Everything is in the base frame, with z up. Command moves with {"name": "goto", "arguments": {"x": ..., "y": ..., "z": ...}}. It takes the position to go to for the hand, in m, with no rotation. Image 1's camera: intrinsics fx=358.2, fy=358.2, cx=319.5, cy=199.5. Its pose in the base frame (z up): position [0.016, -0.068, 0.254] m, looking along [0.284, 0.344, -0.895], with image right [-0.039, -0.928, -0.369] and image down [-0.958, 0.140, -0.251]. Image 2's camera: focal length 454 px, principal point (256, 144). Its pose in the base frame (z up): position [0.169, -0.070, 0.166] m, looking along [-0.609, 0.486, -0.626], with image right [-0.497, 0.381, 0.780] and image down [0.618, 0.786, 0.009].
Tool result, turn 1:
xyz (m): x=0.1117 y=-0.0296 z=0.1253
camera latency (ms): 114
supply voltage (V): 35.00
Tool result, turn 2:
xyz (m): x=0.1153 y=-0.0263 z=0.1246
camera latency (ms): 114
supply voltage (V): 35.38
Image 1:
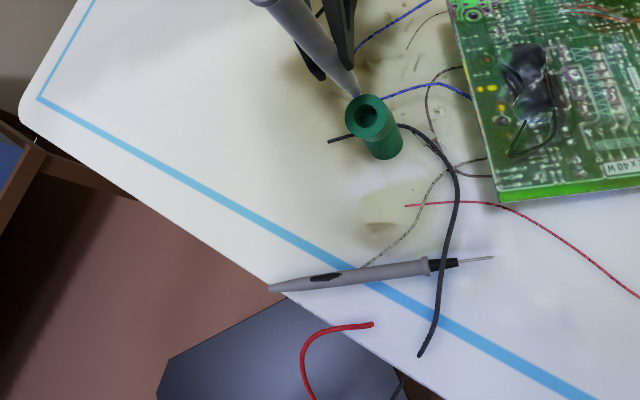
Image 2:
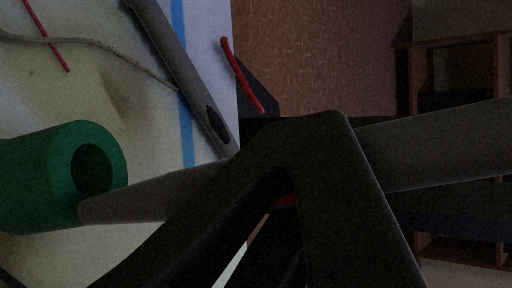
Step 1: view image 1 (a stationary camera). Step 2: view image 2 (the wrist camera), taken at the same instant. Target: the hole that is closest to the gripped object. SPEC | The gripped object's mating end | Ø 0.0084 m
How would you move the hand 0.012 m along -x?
{"name": "goto", "arguments": {"x": 0.1033, "y": -0.0263, "z": 0.1246}}
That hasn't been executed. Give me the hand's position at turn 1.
x=0.1117 y=-0.0296 z=0.1253
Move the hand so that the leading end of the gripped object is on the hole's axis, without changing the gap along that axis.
{"name": "goto", "arguments": {"x": 0.1021, "y": -0.0282, "z": 0.1201}}
